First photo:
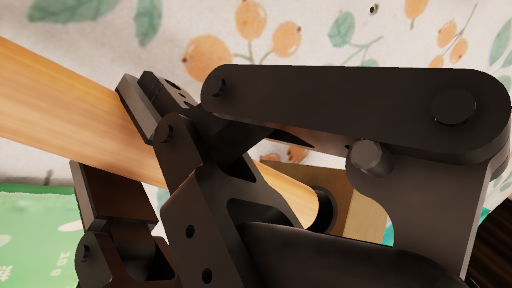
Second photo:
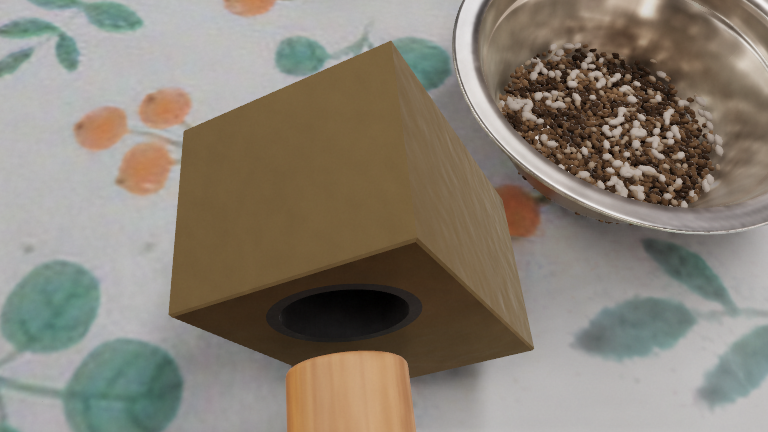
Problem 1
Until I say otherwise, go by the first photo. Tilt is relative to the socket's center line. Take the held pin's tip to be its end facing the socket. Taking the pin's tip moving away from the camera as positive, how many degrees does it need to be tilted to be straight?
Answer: 2.4°
